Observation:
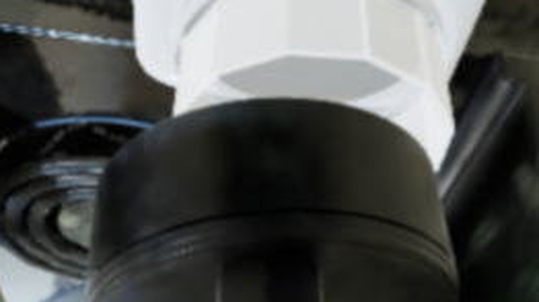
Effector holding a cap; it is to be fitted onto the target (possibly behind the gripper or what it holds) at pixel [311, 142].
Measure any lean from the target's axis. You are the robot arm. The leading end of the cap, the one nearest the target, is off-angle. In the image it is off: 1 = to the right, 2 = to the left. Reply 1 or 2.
2

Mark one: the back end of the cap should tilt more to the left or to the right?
left

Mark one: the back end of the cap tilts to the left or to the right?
right

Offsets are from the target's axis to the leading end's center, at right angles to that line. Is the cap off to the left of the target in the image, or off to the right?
It's off to the left.

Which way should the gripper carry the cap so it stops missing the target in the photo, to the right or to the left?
It should carry it to the right.
